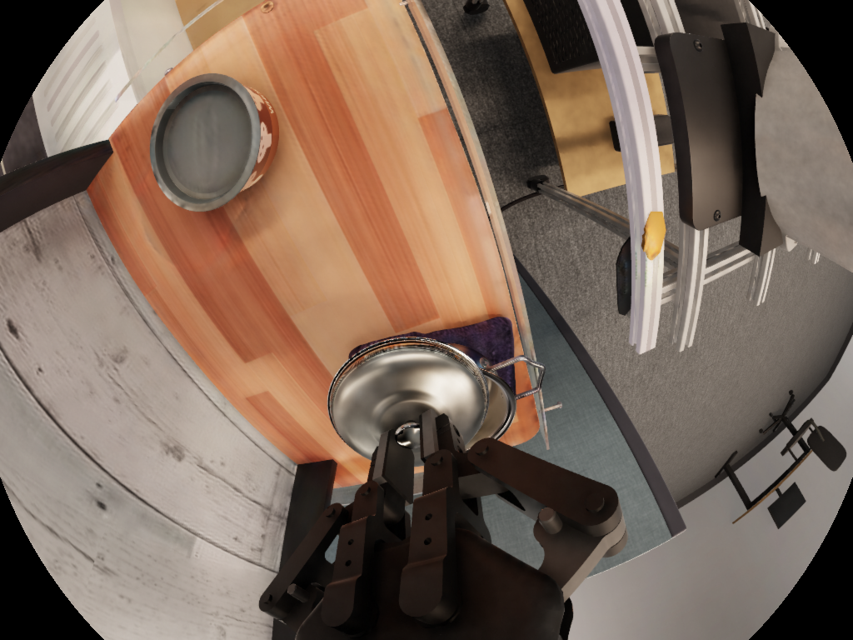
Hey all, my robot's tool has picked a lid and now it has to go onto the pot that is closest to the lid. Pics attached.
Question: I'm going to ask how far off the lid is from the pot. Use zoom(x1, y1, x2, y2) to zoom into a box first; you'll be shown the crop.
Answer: zoom(200, 190, 580, 570)
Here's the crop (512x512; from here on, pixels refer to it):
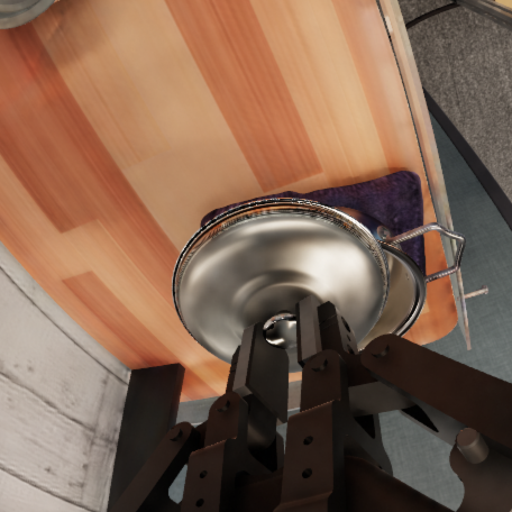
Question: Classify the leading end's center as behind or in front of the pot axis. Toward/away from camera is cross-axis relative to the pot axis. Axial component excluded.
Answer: in front
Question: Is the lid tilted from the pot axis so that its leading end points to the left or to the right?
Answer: left
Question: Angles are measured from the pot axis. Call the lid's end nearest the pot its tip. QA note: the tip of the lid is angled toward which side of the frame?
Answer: Left
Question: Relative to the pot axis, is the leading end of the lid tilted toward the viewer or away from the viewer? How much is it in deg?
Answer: away, 11 deg
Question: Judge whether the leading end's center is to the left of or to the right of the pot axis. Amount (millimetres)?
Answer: left, 17.7 mm
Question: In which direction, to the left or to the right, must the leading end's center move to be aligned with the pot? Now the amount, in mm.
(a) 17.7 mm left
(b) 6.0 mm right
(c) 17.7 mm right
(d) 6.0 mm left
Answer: c
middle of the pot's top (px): [323, 310]
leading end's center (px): [282, 297]
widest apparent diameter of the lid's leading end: 218 px
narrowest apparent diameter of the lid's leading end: 172 px
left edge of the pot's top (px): [223, 317]
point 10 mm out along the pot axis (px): [326, 327]
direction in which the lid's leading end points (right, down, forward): [-0.10, -0.37, 0.92]
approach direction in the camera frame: [-0.07, -0.54, 0.84]
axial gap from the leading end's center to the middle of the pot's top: 10.9 mm
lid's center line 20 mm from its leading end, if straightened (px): [283, 336]
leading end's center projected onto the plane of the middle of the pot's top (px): [281, 278]
